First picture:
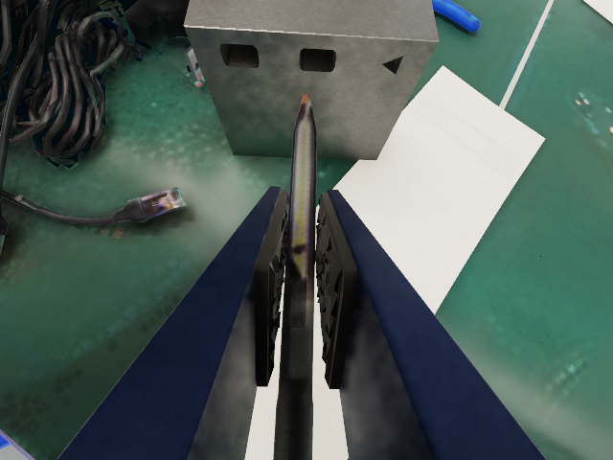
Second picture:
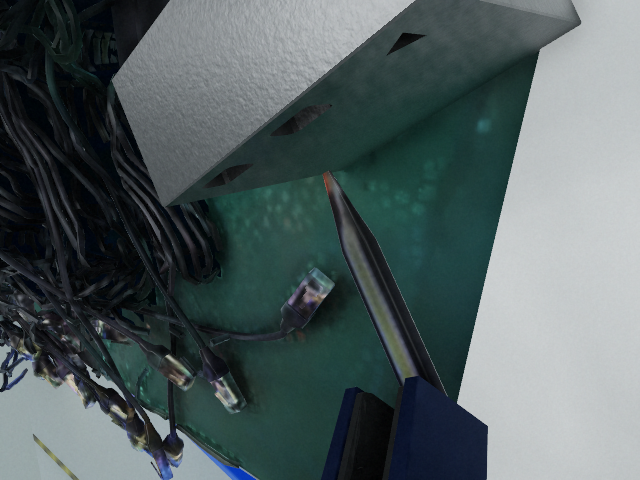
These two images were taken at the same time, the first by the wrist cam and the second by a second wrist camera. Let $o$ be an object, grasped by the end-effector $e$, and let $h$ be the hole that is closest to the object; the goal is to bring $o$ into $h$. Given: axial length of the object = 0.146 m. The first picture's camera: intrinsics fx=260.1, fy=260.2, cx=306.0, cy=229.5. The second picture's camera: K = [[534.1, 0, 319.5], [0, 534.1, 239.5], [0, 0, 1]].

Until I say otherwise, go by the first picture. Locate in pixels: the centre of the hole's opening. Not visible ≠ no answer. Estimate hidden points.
(317, 60)
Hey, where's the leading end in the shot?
(306, 95)
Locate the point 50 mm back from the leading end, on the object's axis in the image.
(302, 201)
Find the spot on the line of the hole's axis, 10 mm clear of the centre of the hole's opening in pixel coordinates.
(317, 78)
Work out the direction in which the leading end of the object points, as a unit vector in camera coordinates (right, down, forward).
[0.03, -0.96, 0.29]
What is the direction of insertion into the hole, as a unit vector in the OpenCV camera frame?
[0.02, -0.95, 0.32]
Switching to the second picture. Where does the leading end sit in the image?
(326, 172)
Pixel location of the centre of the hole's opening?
(300, 120)
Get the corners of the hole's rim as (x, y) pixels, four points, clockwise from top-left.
(266, 137), (307, 105), (336, 103), (295, 133)
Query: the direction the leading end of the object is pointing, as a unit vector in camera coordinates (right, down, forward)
[-0.40, -0.91, 0.04]
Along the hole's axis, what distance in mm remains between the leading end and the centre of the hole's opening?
13 mm
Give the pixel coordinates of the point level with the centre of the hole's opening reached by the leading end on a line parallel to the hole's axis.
(306, 126)
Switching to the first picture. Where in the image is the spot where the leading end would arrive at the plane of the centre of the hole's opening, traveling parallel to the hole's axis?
(307, 73)
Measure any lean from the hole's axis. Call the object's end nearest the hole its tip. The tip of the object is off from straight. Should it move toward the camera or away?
away
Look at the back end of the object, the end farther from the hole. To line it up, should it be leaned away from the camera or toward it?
Toward it
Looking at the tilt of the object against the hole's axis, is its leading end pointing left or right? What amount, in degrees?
0 deg
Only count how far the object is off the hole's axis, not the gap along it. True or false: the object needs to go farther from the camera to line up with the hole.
False
